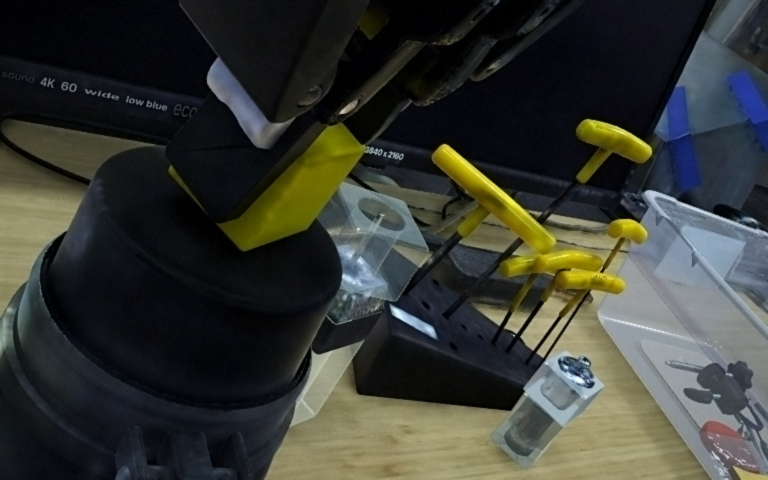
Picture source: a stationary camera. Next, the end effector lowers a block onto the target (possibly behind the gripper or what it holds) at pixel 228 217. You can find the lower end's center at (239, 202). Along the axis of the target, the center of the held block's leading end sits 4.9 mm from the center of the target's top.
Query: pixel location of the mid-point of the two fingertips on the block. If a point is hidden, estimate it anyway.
(248, 177)
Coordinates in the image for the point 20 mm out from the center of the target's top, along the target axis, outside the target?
(262, 149)
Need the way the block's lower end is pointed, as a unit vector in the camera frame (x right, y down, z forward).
[-0.57, 0.67, 0.48]
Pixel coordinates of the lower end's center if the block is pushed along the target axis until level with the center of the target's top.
(231, 218)
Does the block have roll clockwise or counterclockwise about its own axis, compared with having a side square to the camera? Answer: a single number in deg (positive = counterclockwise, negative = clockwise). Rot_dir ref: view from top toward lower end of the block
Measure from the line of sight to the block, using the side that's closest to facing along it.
-23
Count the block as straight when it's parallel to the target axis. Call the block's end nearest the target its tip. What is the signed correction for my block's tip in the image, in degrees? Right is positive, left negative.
7°
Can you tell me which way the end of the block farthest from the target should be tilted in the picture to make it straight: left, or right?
Left
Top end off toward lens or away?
toward
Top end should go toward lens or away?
away
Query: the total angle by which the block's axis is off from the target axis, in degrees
8 deg
